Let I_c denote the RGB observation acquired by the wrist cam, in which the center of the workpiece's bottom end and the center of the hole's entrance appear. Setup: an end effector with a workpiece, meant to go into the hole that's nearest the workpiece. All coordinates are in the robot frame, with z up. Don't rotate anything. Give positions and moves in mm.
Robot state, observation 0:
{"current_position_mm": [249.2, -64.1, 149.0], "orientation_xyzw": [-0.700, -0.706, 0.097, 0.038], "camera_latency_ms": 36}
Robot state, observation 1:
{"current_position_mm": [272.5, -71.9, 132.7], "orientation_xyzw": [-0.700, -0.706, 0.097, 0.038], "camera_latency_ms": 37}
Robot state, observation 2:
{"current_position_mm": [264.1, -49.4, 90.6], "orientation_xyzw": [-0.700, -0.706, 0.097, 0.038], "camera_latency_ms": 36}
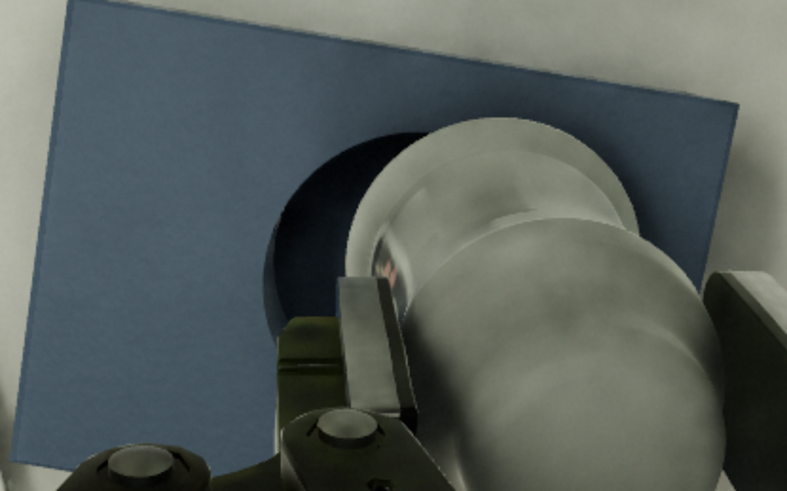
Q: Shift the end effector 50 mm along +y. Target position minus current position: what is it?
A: [0.0, 50.0, 0.0]
